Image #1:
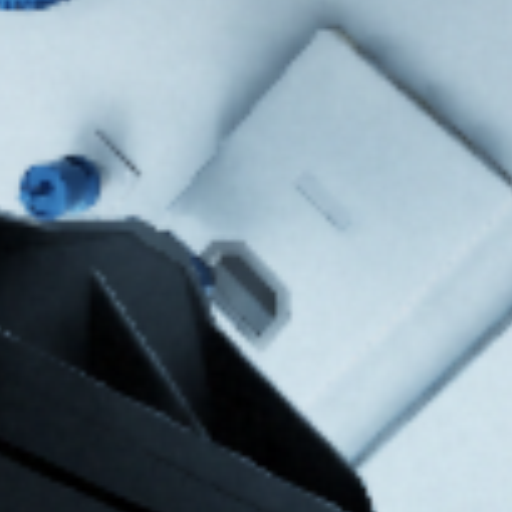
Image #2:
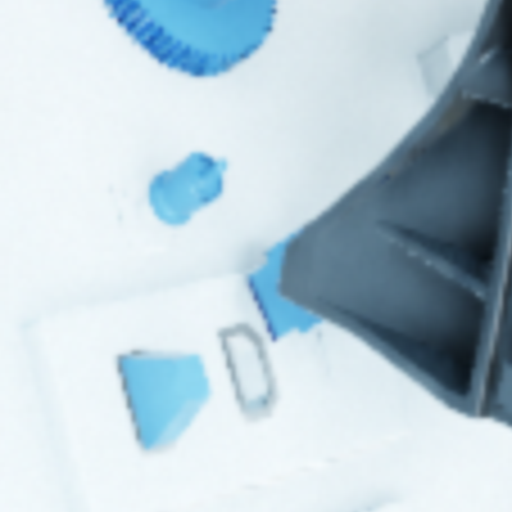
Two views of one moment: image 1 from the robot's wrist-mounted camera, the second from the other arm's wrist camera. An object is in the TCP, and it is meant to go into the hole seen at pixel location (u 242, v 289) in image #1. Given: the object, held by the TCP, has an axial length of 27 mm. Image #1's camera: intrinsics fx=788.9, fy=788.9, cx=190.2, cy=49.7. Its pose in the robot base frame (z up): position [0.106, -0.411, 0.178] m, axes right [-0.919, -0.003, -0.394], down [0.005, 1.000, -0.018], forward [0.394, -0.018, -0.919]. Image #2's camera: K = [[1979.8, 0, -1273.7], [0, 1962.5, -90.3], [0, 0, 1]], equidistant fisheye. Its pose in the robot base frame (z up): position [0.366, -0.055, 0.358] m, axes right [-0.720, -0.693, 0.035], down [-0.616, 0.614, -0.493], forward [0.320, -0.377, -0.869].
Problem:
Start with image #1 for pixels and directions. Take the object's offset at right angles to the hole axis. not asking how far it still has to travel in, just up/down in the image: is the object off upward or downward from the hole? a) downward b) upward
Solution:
b
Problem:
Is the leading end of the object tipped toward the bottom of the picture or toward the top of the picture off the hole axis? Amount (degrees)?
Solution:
Down, 3 degrees
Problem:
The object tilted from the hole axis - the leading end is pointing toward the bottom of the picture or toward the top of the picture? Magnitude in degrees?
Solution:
Down, 3 degrees
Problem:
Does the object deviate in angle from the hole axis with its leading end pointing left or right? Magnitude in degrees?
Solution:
Right, 1 degree
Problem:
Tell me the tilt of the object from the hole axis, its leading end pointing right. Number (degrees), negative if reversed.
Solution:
1
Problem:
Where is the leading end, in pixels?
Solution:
[180, 263]
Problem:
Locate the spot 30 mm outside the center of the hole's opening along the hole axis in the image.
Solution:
[188, 332]
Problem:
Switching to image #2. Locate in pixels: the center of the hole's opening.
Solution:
[251, 371]
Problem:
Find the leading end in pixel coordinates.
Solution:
[268, 305]
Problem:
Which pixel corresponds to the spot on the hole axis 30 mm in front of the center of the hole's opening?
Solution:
[334, 327]
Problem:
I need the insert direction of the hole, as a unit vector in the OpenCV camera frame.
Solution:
[-0.04, 0.49, 0.87]
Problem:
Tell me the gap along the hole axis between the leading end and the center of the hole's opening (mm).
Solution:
12.3 mm
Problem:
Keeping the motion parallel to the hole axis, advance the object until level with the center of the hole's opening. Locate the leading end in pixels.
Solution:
[235, 324]
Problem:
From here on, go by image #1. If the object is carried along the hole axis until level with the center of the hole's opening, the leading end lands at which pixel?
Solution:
[203, 250]
